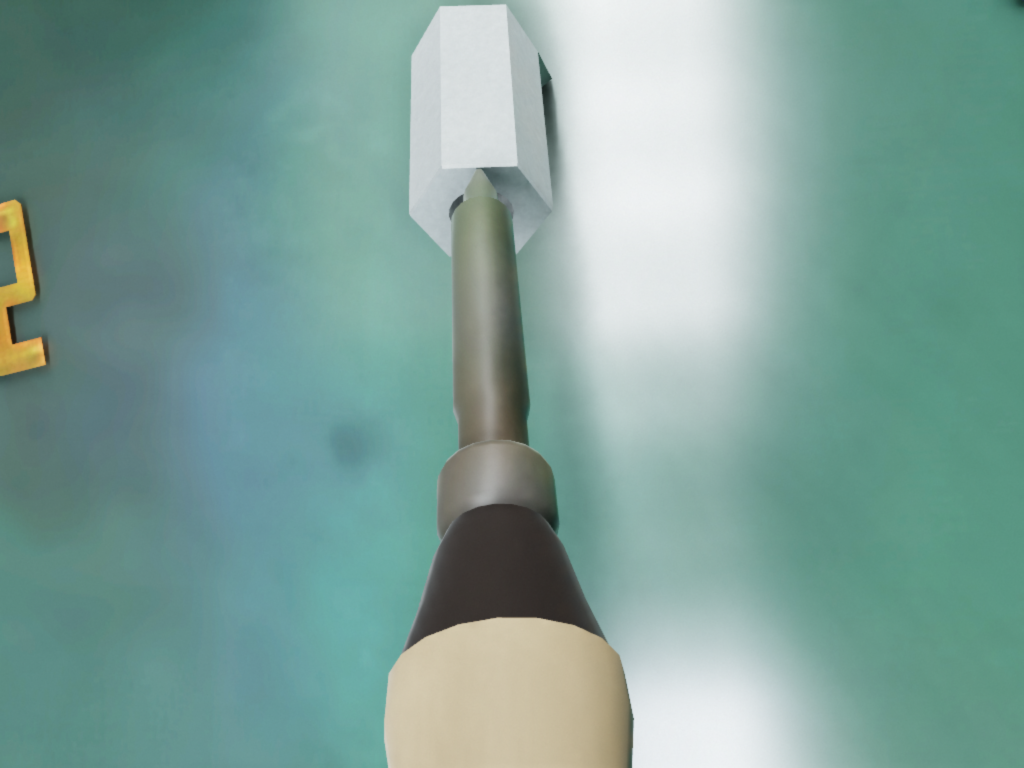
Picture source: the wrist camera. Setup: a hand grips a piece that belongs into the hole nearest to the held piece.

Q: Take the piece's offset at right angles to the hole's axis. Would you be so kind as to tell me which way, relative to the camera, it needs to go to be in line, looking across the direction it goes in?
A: Away from the camera
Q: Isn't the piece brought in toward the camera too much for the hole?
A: Yes
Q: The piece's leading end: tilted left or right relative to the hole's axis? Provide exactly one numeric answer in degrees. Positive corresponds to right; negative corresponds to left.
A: 0
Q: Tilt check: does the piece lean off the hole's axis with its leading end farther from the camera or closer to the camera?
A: farther
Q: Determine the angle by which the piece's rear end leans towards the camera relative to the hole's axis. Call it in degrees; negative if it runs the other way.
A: 11
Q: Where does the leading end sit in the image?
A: (479, 172)
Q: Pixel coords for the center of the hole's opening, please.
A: (481, 213)
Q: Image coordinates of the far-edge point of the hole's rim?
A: (482, 236)
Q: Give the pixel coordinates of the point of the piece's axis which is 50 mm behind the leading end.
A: (493, 435)
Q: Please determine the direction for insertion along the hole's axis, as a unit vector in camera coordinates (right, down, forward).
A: [-0.05, -0.82, 0.57]
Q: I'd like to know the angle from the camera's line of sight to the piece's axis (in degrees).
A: 32°
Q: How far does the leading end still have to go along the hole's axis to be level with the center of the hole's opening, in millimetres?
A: 0.9 mm
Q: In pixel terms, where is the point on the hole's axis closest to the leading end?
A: (481, 218)
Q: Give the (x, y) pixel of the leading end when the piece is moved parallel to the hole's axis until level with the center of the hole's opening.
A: (478, 167)
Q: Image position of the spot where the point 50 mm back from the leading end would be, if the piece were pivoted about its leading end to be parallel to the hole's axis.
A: (491, 489)
